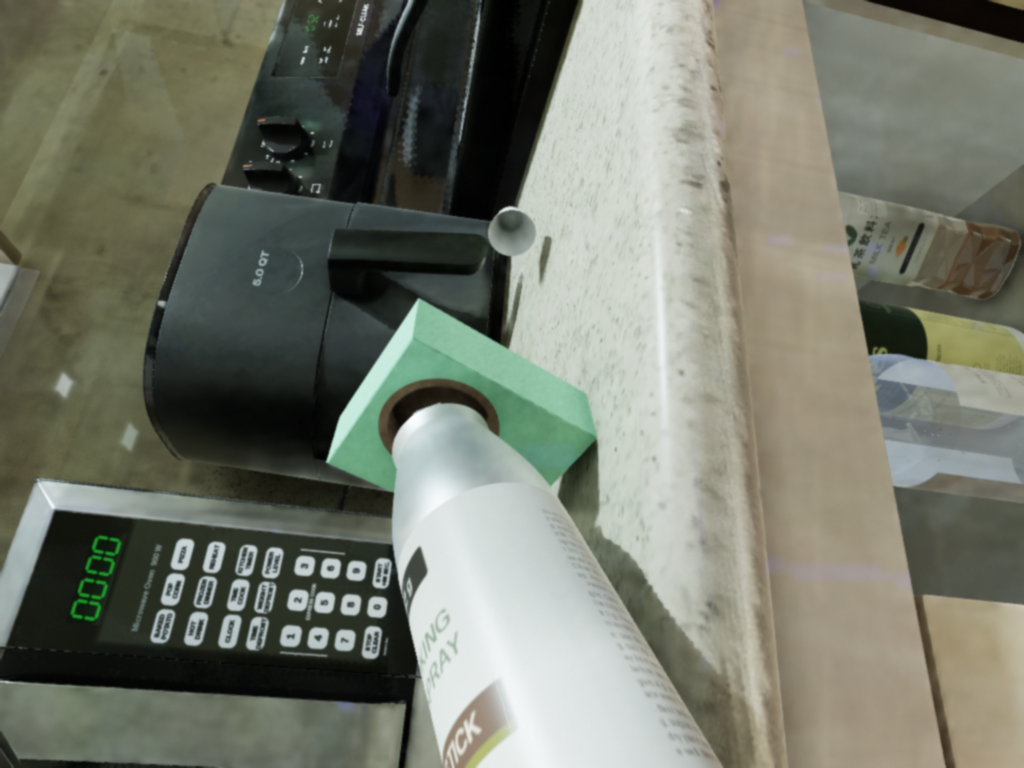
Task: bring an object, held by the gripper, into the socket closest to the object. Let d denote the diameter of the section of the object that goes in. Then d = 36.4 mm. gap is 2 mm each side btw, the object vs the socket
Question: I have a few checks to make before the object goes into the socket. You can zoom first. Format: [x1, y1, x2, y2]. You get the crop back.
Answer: [60, 208, 620, 768]
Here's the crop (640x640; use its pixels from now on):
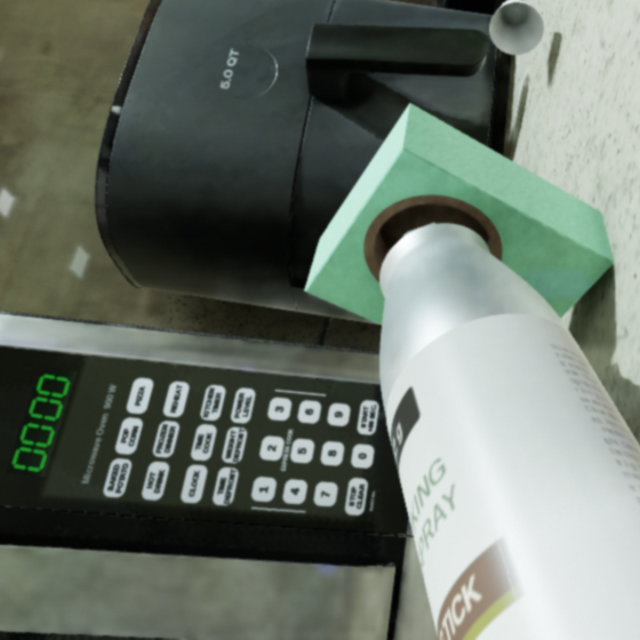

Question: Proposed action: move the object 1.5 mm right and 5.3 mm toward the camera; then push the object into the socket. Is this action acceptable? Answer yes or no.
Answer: No. That move goes the wrong way. Swing the object's back end 16° left and 5° away from the camera, pivoting on its leading end. Move the object 1.5 mm right and 5.3 mm away from the camera. Then guide it straight in.

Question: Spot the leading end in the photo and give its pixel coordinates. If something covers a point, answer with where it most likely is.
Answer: (428, 255)

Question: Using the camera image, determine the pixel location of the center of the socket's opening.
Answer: (433, 252)

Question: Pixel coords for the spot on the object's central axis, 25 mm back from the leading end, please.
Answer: (447, 300)

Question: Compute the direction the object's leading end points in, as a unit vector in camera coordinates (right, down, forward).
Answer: [-0.32, -0.48, 0.82]

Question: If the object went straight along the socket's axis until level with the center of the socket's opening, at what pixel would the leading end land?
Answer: (430, 239)

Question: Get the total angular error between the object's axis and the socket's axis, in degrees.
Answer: 16°
